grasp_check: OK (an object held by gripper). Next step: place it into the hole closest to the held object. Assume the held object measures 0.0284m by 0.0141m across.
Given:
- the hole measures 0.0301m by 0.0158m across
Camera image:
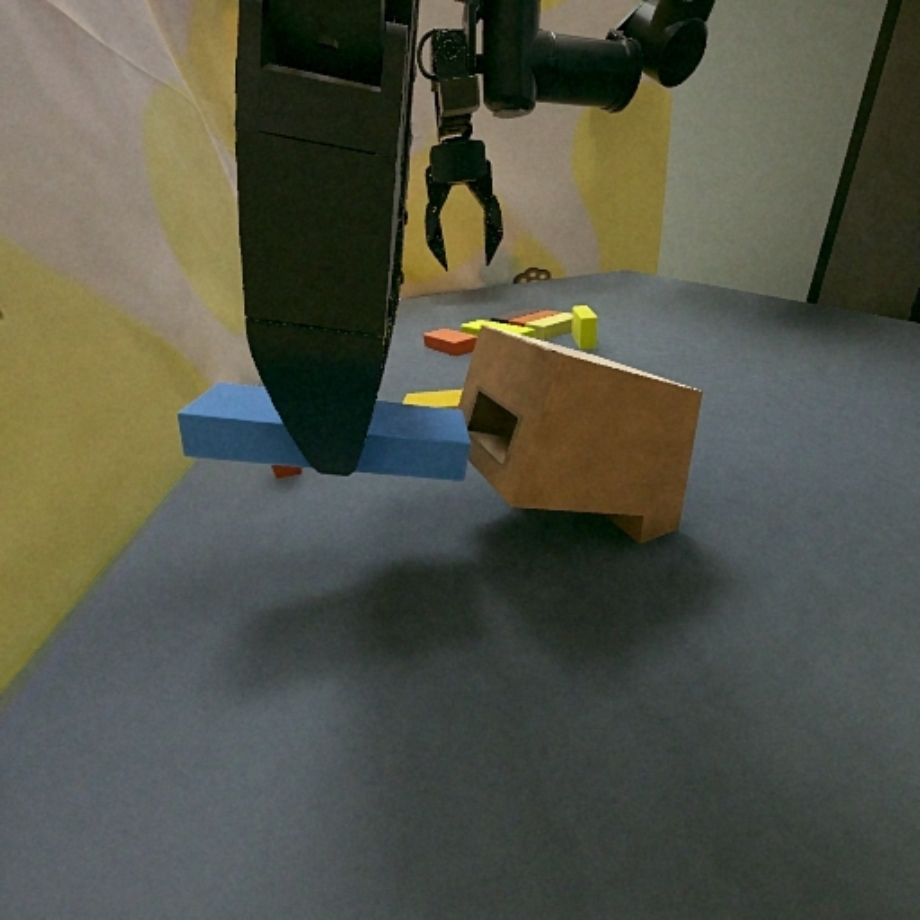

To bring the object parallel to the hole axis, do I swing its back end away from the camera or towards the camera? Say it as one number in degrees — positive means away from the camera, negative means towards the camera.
-17
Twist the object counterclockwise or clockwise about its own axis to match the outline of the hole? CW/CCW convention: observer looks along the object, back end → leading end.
Counterclockwise
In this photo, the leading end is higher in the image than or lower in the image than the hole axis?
Lower
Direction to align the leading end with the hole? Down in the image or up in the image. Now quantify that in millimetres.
7.6 mm up
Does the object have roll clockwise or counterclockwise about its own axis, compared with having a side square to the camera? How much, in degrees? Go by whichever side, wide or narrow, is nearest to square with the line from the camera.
25° clockwise
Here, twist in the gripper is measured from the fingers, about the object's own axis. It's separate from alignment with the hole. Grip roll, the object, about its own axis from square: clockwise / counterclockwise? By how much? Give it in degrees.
1° clockwise
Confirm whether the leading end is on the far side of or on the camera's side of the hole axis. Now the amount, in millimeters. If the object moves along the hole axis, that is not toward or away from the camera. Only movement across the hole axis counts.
4.9 mm to the far side
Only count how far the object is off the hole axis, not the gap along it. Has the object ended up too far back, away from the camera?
Yes
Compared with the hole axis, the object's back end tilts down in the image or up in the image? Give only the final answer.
Down
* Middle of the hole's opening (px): (489, 424)
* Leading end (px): (463, 443)
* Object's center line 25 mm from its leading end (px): (389, 436)
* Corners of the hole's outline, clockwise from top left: (478, 390), (518, 417), (502, 464), (466, 430)
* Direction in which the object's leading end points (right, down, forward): [0.98, 0.09, 0.15]
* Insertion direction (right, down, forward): [0.89, 0.10, 0.44]
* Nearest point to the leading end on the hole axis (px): (473, 422)
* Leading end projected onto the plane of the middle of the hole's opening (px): (479, 445)
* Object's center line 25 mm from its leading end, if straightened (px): (393, 434)
